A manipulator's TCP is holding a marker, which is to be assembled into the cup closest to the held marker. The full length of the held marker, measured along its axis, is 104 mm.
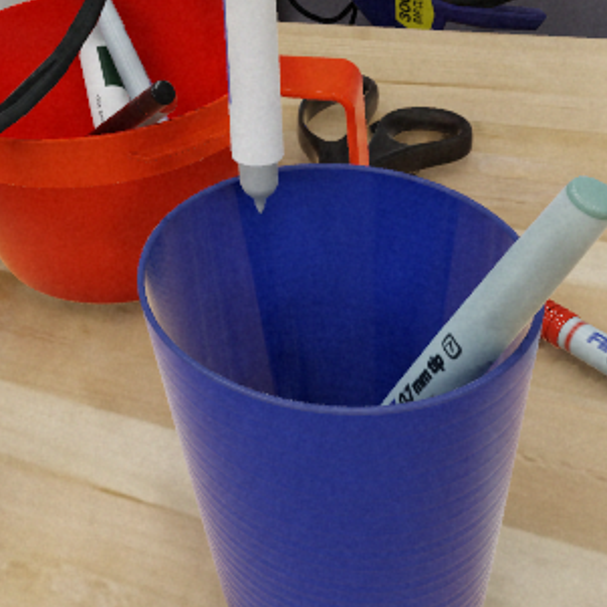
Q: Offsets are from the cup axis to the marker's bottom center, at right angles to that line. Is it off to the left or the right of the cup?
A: left
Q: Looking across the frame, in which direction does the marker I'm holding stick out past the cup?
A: To the left.
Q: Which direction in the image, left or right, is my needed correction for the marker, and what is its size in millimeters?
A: Right, 14 mm
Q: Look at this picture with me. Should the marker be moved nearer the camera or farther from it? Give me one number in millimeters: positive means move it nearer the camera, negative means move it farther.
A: +20 mm
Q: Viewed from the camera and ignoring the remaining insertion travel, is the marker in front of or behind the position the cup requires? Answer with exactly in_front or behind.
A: behind
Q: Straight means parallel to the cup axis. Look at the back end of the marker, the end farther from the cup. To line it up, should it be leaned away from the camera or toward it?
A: Toward it
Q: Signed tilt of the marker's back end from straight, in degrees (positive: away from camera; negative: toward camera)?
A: +5°
